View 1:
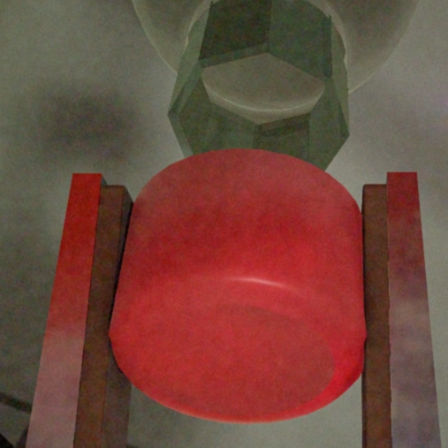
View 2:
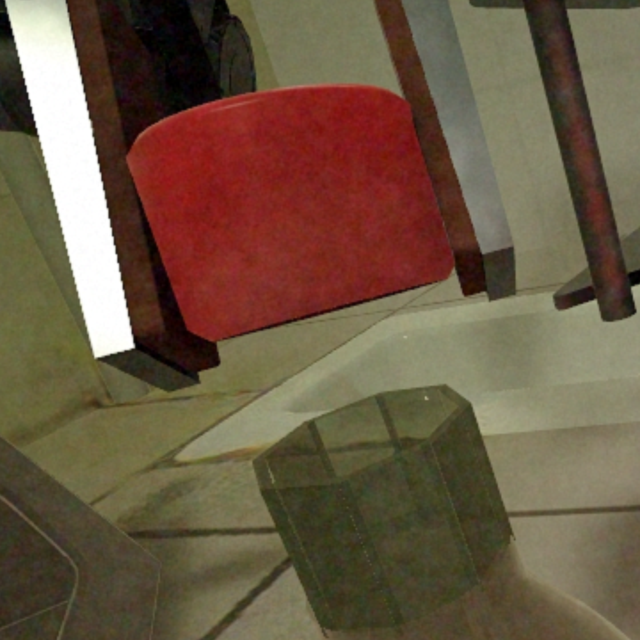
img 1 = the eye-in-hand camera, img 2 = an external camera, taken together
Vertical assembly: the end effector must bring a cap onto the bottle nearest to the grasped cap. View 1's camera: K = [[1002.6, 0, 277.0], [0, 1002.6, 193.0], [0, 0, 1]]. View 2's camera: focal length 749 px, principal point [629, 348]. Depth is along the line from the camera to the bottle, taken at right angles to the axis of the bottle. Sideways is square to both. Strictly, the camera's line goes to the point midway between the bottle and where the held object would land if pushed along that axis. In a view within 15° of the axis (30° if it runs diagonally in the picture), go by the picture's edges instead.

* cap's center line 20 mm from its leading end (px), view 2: [282, 146]
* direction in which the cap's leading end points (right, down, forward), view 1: [0.04, -0.72, 0.69]
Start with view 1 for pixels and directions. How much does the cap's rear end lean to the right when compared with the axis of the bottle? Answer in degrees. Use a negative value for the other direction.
1.1
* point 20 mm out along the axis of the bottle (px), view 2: [301, 270]
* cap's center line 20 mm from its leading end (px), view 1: [238, 343]
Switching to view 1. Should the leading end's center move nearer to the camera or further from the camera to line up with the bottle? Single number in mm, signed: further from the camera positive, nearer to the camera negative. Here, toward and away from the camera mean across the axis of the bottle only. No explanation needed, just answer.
-7.4
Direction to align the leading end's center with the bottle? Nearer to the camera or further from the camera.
nearer
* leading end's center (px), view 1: [248, 222]
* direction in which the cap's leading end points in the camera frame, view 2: [0.26, 0.96, 0.13]
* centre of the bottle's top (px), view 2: [362, 431]
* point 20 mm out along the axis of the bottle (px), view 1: [249, 205]
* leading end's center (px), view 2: [336, 309]
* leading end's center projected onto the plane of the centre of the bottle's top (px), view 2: [372, 408]
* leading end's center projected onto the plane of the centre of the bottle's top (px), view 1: [254, 168]
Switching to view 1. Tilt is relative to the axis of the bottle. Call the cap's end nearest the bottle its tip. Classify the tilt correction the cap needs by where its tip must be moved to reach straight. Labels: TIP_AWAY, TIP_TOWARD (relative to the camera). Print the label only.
TIP_AWAY
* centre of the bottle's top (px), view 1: [258, 125]
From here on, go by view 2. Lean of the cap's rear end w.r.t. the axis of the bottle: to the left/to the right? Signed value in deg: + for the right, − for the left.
2.2
